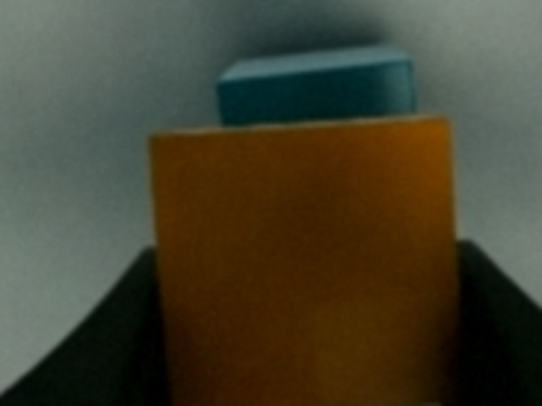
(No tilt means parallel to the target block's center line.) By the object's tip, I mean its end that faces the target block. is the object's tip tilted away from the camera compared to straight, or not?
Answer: yes

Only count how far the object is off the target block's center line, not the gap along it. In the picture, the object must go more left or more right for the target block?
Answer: More right

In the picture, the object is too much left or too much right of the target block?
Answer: Too much left

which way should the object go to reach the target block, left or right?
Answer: right

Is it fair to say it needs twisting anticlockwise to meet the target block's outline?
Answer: Yes

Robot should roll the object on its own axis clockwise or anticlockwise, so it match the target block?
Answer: anticlockwise

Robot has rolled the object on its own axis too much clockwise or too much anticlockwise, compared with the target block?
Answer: clockwise

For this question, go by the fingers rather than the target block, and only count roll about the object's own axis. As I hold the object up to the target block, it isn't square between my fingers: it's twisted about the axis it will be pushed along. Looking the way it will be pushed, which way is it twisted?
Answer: Counterclockwise

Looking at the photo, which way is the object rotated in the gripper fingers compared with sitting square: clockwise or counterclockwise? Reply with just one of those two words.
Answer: counterclockwise

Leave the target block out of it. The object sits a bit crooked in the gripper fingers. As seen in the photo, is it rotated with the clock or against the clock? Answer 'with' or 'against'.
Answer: against

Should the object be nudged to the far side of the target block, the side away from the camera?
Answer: No
